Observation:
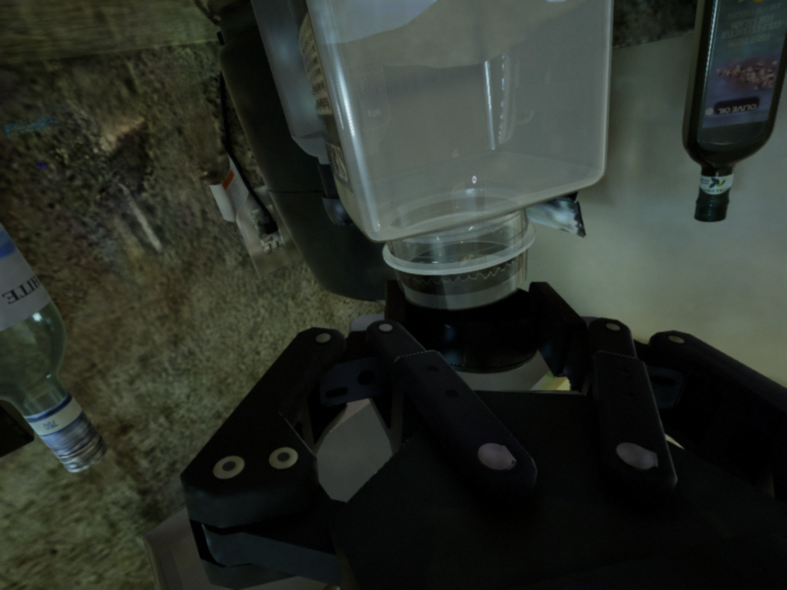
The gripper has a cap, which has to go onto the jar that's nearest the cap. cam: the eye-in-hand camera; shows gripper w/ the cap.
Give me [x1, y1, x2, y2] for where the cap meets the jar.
[320, 170, 590, 440]
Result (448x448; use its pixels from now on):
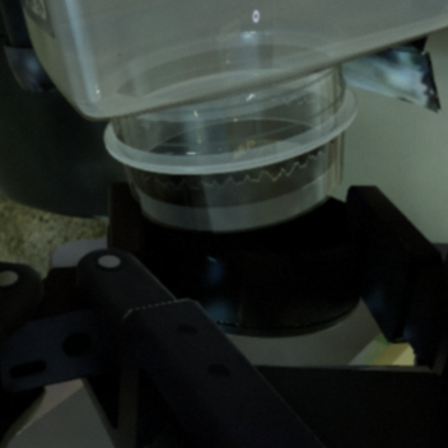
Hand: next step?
Tilt the cap's rear end 11.6° right and 10.0° to the far side, pivoting on its leading end. Shift the cap 2.6 mm left and 1.3 mm to the far side. Then push it straight on.
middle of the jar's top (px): (234, 179)
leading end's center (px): (249, 210)
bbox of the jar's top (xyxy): [133, 137, 342, 233]
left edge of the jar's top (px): (132, 193)
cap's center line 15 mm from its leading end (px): (244, 268)
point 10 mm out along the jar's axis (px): (239, 216)
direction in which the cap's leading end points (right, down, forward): [0.02, -0.95, -0.32]
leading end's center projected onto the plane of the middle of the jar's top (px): (246, 180)
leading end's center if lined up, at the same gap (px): (238, 209)
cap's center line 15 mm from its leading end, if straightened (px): (256, 263)
